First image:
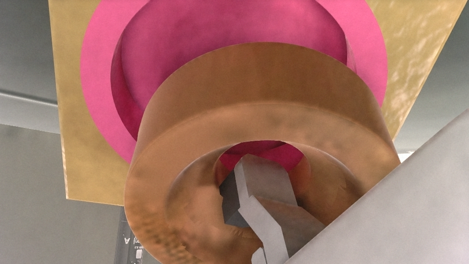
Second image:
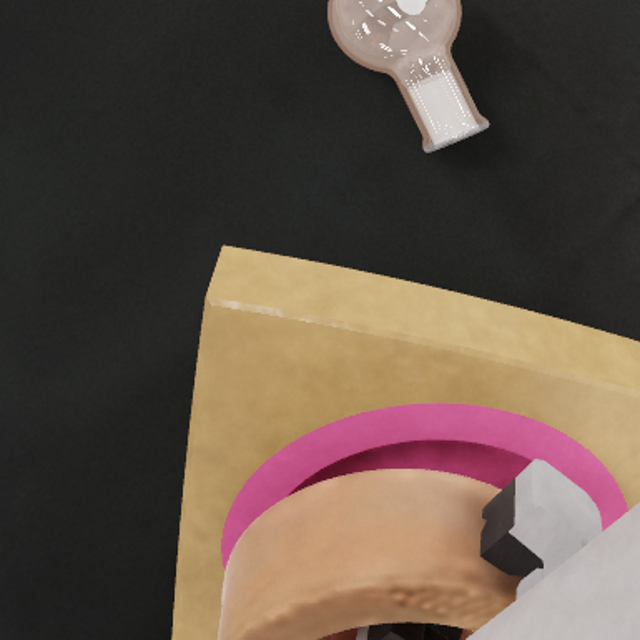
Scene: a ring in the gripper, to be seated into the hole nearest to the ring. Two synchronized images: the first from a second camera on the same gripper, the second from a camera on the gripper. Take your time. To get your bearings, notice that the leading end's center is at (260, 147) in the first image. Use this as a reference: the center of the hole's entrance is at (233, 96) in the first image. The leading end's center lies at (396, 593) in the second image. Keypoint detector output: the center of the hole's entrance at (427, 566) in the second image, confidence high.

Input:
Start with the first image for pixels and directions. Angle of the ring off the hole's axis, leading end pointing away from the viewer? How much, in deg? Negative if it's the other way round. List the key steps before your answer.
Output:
If it were straight, the ring would be seen about 40° from end-on
It's seen about 41° from end-on
Its rear end leans 41 - 40 = 1° away from the viewer, so its leading end points toward the viewer
Final answer: -1

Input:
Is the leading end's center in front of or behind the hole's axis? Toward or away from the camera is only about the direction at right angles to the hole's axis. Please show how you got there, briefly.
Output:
The first image: leading end at (260, 147), hole at (233, 96)
The second image: leading end at (396, 593), hole at (427, 566)
Let g be the gap along the axis, d the offset away from the first image's camera, and s the offset to the right in the first image
s ≈ 9.1 mm
In the first image it looks 16.9 mm out along the axis: 0.55 g + 0.83 d - 0.04 s = 16.9
In the second image it looks 5.8 mm out along the axis: 0.77 g - 0.63 d - 0.09 s = 5.8
Solving: g = 16.6 mm, d = 9.8 mm
Final answer: Behind

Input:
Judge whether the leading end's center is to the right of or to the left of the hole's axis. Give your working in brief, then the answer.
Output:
Leading end at (260, 147), hole at (233, 96)
Gap along the axis ≈ 16.7 mm
Pushed straight in, it lands at (259, 117)
Its miss has a component of 25.5 px to the right
Scale that way ≈ 2.79 px/mm
Offset = 25.5 / 2.79 = 9.1 mm
Final answer: Right
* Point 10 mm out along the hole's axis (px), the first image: (232, 112)
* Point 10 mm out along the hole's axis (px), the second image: (430, 596)
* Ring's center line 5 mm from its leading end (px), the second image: (397, 610)
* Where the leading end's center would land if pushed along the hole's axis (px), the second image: (394, 540)
